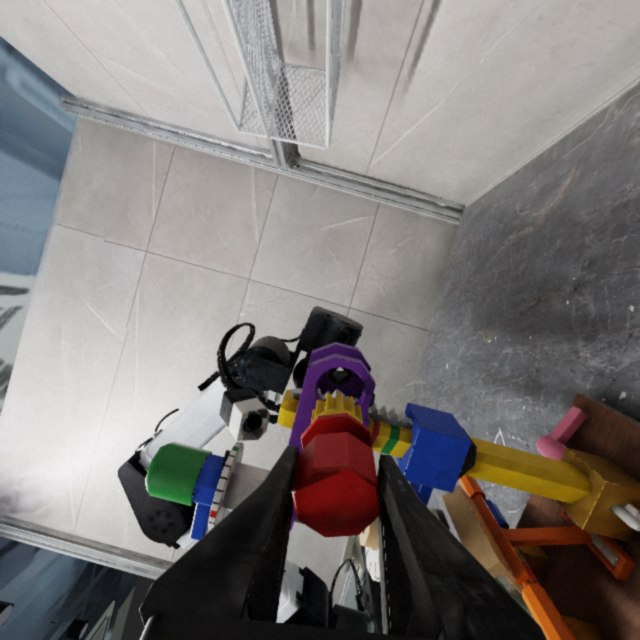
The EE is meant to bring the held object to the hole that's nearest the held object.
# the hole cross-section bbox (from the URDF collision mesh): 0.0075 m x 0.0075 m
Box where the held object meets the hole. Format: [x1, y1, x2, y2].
[280, 340, 380, 440]
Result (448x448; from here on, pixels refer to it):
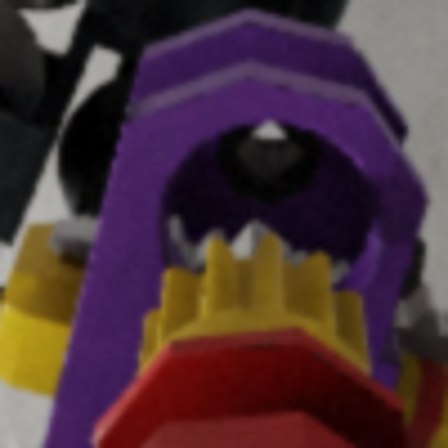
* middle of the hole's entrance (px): (268, 154)
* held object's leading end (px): (257, 239)
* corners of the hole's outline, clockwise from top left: (232, 153), (269, 119), (305, 154), (268, 188)
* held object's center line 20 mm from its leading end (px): (256, 319)
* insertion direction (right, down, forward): [0.05, -0.18, 0.98]
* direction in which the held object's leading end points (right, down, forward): [0.05, -0.28, 0.96]
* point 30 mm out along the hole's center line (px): (270, 232)
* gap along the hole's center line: 22.0 mm
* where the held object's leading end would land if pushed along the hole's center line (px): (256, 181)
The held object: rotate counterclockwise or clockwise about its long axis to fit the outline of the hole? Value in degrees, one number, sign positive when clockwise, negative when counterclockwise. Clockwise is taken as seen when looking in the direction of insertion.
8
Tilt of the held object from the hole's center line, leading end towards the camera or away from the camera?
towards
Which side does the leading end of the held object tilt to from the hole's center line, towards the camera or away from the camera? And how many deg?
6° towards
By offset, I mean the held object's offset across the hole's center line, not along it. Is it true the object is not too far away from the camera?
No
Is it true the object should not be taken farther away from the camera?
Yes
